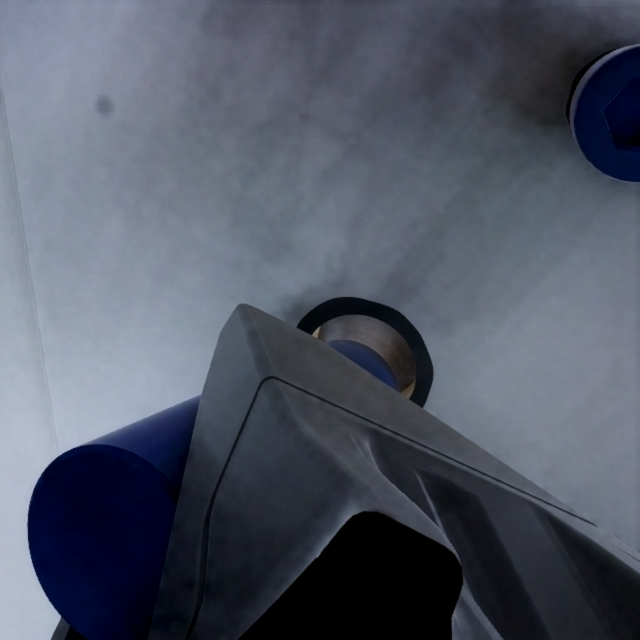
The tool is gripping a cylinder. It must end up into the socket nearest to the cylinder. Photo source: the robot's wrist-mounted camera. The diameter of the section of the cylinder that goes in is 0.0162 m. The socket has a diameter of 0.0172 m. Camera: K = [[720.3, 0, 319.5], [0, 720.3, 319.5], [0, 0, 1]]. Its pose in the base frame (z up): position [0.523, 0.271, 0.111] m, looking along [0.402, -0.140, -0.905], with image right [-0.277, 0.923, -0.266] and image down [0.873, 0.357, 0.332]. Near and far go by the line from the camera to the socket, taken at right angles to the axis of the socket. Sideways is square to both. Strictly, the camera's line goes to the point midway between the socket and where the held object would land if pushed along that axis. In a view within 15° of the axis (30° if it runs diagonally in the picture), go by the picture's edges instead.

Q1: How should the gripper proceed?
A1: Tilt the cylinder's back end 11 degrees right and 7 degrees away from the camera, pivoting on its leading end. Then slide it straight in.
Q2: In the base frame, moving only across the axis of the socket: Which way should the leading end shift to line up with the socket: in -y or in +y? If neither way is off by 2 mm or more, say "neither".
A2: neither
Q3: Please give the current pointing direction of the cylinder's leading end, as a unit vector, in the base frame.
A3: [0.15, 0.18, -0.97]
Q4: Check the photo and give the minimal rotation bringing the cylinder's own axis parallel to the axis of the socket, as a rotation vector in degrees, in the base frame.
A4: [-10, 9, 0]
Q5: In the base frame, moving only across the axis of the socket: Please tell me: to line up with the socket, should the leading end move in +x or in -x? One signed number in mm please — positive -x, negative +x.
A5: 0
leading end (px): (345, 397)
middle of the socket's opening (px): (358, 369)
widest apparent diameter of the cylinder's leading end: 119 px
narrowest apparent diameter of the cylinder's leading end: 107 px
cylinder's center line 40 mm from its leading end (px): (181, 504)
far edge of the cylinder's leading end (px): (318, 443)
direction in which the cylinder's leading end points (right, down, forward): [0.38, -0.13, 0.91]
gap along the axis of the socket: 9 mm
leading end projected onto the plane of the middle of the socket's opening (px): (359, 371)
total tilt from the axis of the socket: 13 degrees
